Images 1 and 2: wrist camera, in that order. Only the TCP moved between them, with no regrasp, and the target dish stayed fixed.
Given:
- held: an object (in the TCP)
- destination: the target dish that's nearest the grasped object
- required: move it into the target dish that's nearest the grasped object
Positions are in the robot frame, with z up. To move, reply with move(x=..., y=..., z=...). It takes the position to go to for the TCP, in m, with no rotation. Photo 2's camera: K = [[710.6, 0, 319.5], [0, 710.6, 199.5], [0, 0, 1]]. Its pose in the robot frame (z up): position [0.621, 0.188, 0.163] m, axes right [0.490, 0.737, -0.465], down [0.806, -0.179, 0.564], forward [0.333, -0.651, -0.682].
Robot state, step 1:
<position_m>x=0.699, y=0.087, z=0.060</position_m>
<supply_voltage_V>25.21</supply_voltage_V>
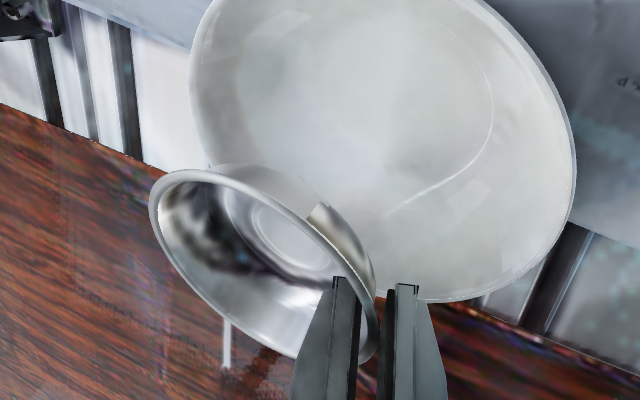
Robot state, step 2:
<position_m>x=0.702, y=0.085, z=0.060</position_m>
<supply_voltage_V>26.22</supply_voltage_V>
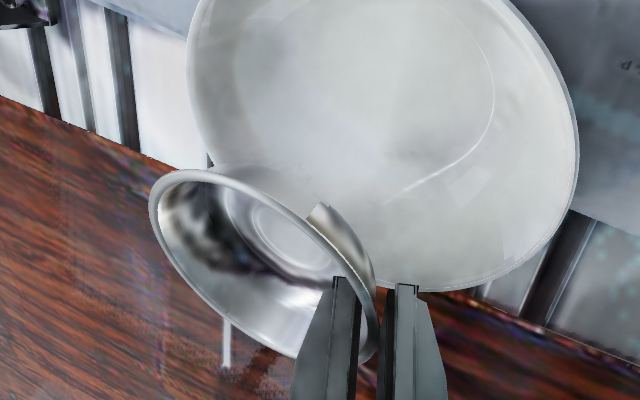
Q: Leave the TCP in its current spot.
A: move(x=0.702, y=0.085, z=0.060)
